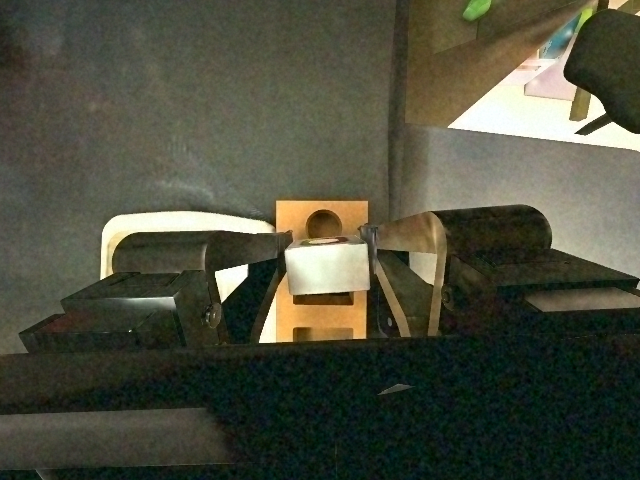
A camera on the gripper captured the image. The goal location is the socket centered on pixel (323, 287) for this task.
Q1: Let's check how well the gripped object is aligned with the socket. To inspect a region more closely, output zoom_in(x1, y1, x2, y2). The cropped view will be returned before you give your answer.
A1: zoom_in(250, 170, 420, 340)
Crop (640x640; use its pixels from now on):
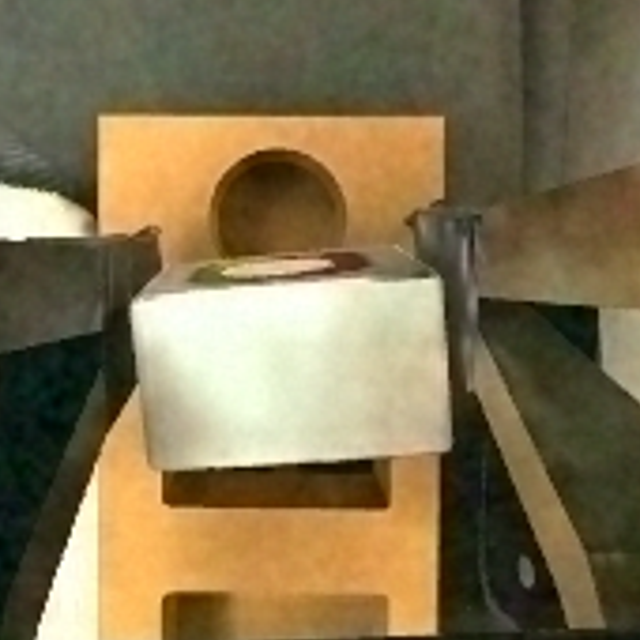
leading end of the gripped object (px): x=286, y=317
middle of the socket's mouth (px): x=276, y=440
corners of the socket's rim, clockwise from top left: x=162, y=371, x=391, y=373, x=390, y=510, x=161, y=507
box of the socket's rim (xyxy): [161, 371, 391, 510]
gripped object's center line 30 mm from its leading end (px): x=287, y=363
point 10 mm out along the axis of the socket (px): x=276, y=456
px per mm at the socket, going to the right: 5.7
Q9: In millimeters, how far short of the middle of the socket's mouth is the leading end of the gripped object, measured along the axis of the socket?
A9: Unclear from nearly end-on: about 1 to 16 mm. A look from the side would help.
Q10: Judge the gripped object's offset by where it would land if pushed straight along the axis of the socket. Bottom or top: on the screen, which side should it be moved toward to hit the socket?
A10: bottom
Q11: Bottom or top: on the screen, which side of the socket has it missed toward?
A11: top
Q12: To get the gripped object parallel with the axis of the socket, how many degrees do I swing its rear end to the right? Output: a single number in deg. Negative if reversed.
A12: 1
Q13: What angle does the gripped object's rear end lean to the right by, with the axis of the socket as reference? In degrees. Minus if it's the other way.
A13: -1
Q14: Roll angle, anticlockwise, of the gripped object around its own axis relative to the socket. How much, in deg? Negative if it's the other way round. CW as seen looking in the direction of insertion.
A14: 5
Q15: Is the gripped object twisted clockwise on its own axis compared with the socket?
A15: no
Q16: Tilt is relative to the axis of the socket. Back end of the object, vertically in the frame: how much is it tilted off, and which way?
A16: 6°, down
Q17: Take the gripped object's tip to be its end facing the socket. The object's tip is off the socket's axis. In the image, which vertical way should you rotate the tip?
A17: Down
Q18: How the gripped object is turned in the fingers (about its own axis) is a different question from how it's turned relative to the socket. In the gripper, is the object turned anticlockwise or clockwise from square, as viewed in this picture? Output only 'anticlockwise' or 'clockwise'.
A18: anticlockwise
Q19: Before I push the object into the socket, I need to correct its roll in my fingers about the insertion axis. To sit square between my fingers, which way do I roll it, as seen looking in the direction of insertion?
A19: Clockwise
